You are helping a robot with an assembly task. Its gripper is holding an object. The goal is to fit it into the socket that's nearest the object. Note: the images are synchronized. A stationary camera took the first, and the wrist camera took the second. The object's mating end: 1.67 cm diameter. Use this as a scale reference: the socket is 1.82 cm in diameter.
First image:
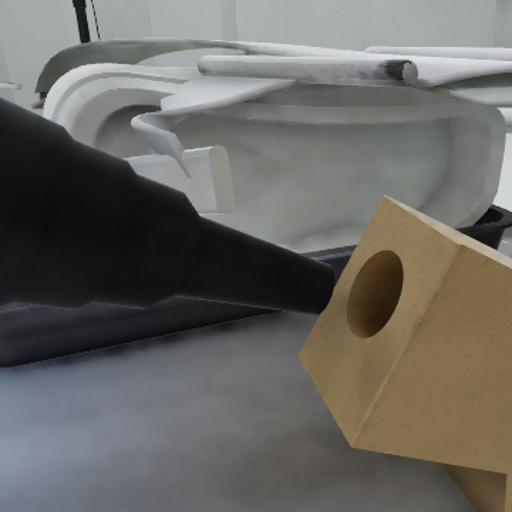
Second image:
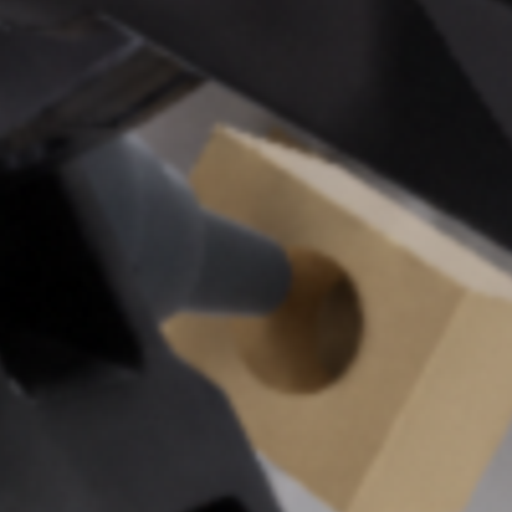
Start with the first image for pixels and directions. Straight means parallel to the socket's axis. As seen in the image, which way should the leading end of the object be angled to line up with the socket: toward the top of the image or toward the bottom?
bottom

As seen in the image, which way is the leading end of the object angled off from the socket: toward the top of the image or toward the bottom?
top

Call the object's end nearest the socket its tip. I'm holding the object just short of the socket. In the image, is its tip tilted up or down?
Up

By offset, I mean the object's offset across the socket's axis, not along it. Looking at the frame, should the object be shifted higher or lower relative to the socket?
Higher

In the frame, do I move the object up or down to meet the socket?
up

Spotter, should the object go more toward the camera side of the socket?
Yes

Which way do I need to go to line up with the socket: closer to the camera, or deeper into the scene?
Closer to the camera.
